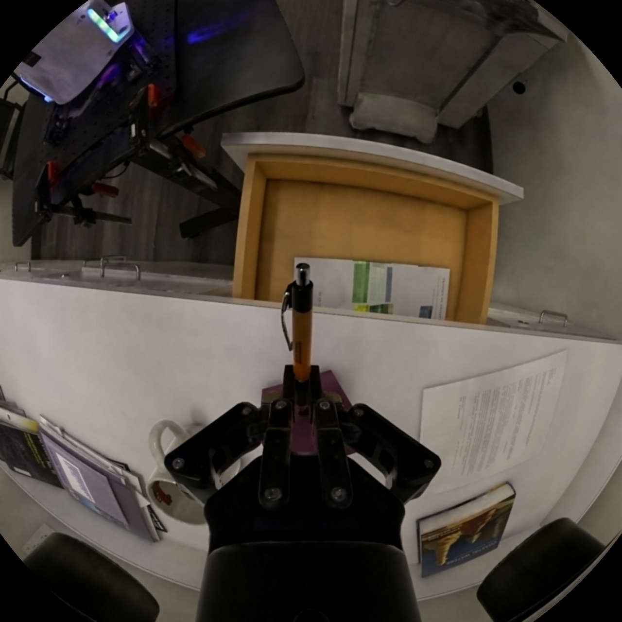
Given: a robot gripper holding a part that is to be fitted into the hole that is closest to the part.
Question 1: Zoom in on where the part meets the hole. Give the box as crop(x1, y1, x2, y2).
crop(260, 340, 360, 440)
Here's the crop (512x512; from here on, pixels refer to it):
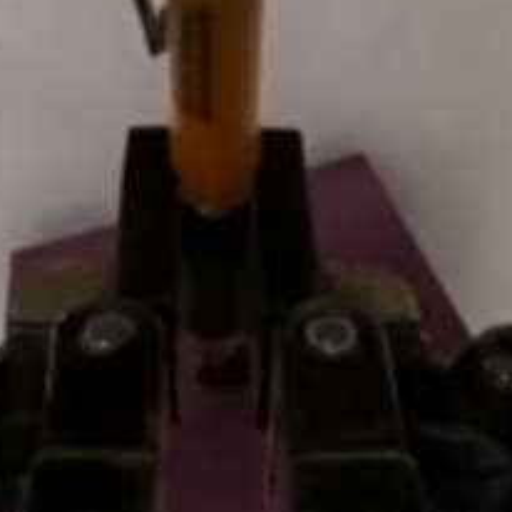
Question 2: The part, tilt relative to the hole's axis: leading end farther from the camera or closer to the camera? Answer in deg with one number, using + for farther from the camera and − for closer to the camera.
34
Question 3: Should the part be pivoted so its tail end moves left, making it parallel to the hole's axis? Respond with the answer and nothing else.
yes
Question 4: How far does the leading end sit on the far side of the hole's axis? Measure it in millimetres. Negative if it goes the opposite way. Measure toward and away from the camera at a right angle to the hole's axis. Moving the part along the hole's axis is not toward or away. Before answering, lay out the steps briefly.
Leading end at [214, 358], hole at [236, 366]
Gap along the axis ≈ 4.1 mm
Pushed straight in, it lands at [220, 378]
Its miss has a component of 6.4 px closer to the camera
Scale that way ≈ 3.02 px/mm
Offset = 6.4 / 3.02 = 2.1 mm
Answer: -2.1
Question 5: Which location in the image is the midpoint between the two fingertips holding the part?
[213, 182]
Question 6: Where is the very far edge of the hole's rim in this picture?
[229, 347]
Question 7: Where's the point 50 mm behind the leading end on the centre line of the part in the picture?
[214, 191]
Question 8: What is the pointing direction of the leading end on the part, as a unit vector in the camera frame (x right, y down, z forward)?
[-0.03, 0.75, 0.66]
